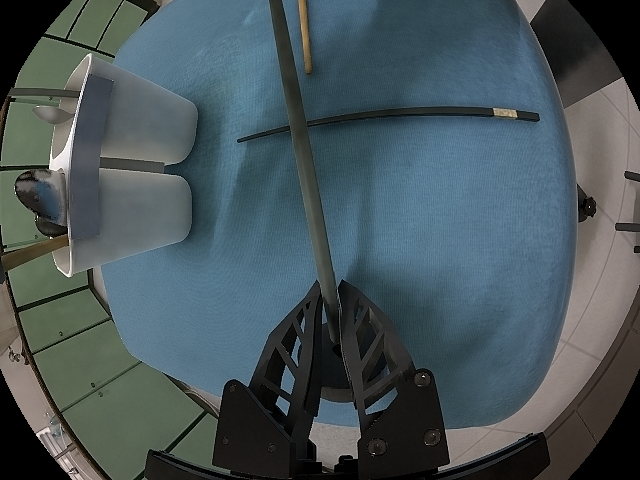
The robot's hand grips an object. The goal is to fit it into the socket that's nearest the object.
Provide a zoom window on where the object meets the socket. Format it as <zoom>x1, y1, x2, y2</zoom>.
<zoom>300, 280, 400, 380</zoom>
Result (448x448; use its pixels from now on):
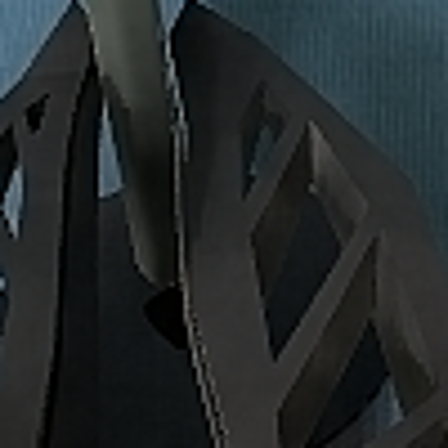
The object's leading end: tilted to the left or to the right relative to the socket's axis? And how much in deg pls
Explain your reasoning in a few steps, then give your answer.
Leading end at (170,270)
30 mm back along its center line: (136,83)
If it were straight, that would be at (140,91)
The difference has a component of 3.3 px to the left
At about 9.0 px/mm, that's 3.3 / 9.0 = 0.4 mm
Its rear end leans asin(0.4 / 30) = 1° that way, so its leading end points to the right
Answer: right, 1°
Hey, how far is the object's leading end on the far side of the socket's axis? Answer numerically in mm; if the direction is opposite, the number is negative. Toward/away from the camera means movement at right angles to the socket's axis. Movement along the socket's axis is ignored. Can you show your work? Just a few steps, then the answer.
Leading end at (170,270), socket at (193,310)
Gap along the axis ≈ 13.6 mm
Pushed straight in, it lands at (180,333)
Its miss has a component of 21.4 px nearer to the camera
Scale that way ≈ 5.46 px/mm
Offset = 21.4 / 5.46 = 3.9 mm
Answer: -3.9
